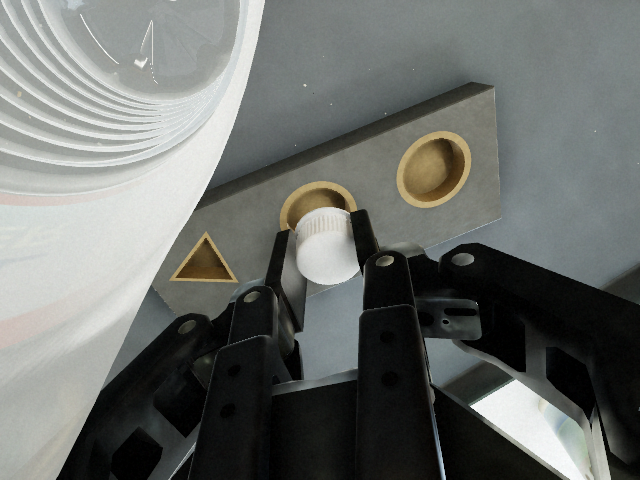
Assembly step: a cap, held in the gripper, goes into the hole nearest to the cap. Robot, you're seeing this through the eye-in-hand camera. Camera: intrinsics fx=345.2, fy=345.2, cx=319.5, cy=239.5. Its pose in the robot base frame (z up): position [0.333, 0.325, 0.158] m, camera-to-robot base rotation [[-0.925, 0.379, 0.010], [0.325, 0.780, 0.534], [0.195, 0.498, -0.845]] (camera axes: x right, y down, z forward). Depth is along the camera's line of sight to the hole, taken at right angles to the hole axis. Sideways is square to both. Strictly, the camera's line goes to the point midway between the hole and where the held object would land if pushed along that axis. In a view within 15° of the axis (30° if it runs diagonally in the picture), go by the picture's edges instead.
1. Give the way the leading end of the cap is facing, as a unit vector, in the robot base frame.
[-0.19, -0.04, -0.98]
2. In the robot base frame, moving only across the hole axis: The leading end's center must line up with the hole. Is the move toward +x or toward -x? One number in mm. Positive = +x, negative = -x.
0.4
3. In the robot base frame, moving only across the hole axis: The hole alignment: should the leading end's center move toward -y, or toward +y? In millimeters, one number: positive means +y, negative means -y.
1.5
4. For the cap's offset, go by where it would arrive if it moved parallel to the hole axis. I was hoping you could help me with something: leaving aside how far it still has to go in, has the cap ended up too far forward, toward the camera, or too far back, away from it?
forward
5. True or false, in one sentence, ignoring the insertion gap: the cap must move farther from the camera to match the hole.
True, it must move farther from the camera.
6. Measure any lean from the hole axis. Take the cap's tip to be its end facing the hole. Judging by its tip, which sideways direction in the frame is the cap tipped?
Right
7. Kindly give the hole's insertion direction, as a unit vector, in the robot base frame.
[0.00, 0.00, -1.00]
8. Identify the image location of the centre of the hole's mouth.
(319, 218)
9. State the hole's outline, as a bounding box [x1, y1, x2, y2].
[286, 187, 350, 246]
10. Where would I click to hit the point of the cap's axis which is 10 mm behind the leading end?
(328, 250)
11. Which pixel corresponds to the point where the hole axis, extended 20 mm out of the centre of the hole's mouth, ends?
(328, 240)
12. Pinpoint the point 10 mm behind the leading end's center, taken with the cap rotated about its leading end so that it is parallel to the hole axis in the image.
(333, 248)
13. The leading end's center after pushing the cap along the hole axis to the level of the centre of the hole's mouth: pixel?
(319, 215)
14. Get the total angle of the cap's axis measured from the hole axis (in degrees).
11
